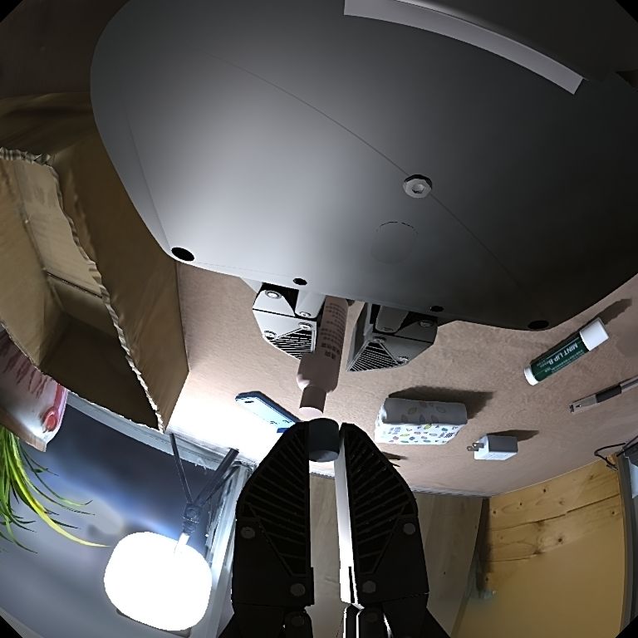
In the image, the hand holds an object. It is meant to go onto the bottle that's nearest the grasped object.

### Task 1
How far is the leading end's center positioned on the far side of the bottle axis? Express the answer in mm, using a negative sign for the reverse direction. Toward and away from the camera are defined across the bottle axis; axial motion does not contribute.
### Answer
-6

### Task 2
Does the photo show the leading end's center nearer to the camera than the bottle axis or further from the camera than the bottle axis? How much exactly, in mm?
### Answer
nearer, 6 mm

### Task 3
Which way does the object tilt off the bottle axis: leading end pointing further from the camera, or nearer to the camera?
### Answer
further

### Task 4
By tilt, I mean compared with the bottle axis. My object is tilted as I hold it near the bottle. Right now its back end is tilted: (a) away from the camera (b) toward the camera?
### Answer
b

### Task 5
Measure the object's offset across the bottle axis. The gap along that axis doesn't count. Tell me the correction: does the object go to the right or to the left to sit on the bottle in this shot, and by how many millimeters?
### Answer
To the left, 6 millimeters

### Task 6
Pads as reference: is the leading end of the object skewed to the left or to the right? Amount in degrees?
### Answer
0 degrees

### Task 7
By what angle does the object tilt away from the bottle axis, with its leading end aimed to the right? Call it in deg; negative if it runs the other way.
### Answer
-10

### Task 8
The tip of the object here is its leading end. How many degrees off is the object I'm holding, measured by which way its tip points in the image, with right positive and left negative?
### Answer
-10°
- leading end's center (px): [321, 425]
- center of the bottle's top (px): [310, 412]
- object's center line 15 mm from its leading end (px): [322, 456]
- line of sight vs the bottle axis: 67 degrees
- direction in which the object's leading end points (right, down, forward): [-0.03, -0.65, 0.76]
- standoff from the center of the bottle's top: 8 mm
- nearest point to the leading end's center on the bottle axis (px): [307, 428]
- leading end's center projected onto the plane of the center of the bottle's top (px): [324, 409]
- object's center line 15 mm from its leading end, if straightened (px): [315, 457]
